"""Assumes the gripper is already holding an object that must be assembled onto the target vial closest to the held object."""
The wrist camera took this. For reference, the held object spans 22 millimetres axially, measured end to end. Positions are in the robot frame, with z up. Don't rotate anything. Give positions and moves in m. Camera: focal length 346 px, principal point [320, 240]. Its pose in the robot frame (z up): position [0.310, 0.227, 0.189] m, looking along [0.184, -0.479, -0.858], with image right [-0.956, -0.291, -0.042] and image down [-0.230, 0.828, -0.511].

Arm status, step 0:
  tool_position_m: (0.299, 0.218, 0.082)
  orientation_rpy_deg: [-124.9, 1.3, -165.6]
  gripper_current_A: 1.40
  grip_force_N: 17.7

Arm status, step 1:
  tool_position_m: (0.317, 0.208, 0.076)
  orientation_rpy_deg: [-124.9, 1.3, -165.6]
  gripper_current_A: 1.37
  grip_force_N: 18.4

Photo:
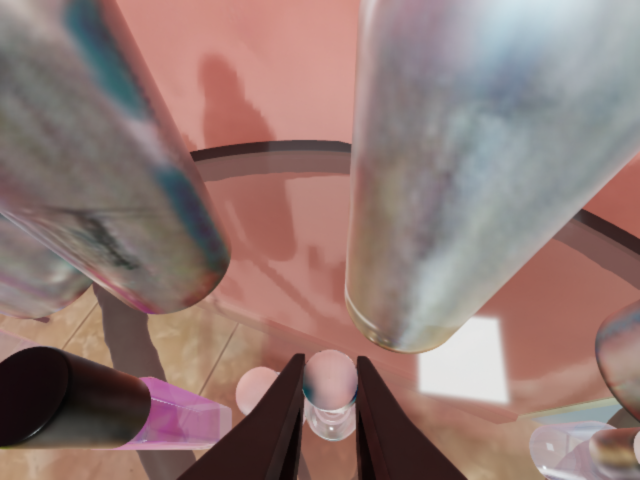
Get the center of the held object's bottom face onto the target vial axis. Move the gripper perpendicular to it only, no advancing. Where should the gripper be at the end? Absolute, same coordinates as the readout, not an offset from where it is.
(0.317, 0.212, 0.076)

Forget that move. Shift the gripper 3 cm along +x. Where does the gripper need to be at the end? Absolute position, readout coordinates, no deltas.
(0.347, 0.208, 0.076)
